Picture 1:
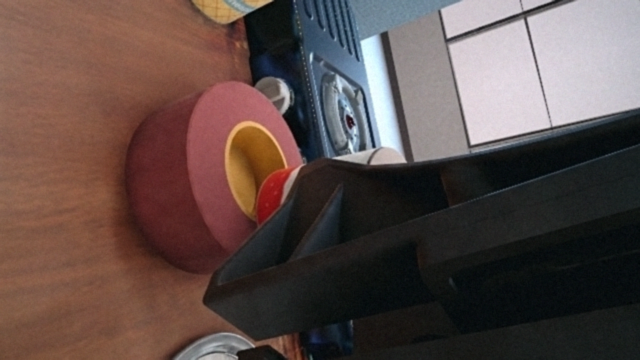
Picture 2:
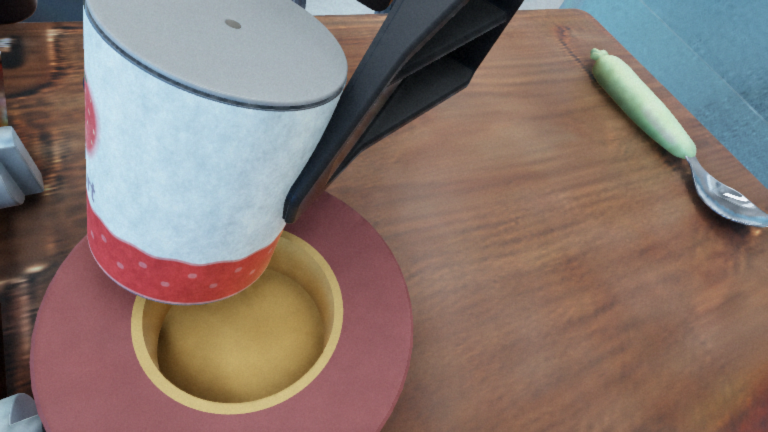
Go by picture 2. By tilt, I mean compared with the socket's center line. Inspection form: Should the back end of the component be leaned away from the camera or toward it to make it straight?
The back end should be leaned 5° toward the camera.

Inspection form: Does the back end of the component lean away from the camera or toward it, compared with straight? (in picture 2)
The back end leans 5° away from the camera.

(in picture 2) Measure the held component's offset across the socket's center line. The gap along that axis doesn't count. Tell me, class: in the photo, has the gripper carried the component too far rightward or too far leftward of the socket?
It has carried it too far leftward.

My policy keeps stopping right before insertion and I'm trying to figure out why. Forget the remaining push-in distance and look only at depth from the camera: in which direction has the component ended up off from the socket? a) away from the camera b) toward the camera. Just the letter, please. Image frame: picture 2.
a

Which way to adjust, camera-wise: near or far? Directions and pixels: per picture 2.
Near.

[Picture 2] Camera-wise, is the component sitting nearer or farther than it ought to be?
farther

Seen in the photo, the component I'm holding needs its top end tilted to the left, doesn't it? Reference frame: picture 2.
Yes

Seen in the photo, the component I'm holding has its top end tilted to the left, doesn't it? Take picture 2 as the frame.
No

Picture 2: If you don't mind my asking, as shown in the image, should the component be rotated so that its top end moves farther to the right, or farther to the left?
Its top end should move 13° farther to the left.
